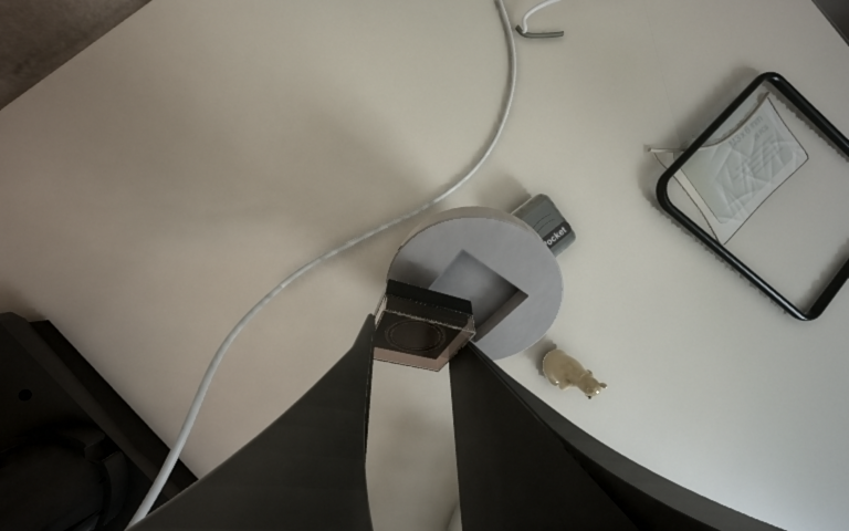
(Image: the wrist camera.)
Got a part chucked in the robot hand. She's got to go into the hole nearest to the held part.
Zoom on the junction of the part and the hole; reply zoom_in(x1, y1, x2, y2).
zoom_in(250, 130, 590, 470)
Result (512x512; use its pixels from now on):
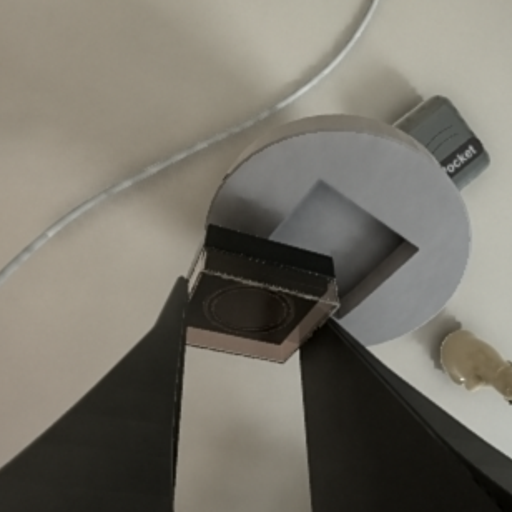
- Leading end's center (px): (250, 277)
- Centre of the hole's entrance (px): (330, 256)
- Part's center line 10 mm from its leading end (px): (249, 302)
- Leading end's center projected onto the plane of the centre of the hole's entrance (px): (255, 257)
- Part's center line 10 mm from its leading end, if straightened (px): (245, 296)
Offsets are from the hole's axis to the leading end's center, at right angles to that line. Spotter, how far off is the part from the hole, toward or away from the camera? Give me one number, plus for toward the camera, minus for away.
-5 mm
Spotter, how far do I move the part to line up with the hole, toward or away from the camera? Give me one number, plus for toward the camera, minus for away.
+5 mm
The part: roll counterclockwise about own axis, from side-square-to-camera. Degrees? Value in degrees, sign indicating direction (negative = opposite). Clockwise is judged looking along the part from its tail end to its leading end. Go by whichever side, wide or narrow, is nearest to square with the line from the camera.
-18.1
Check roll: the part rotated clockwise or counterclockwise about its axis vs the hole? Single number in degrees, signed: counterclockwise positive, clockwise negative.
11.7
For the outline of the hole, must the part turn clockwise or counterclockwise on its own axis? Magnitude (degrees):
11.7 degrees clockwise
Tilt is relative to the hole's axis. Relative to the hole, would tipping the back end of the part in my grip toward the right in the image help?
No
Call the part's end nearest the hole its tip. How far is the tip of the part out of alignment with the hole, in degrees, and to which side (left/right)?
7.7 degrees, left
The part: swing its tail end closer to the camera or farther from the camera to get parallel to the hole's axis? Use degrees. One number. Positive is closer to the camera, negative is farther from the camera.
15.0
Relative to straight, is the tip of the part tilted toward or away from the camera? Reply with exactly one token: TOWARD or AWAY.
TOWARD
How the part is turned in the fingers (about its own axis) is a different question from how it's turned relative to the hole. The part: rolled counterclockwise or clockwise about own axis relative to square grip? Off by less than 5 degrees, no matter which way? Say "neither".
neither
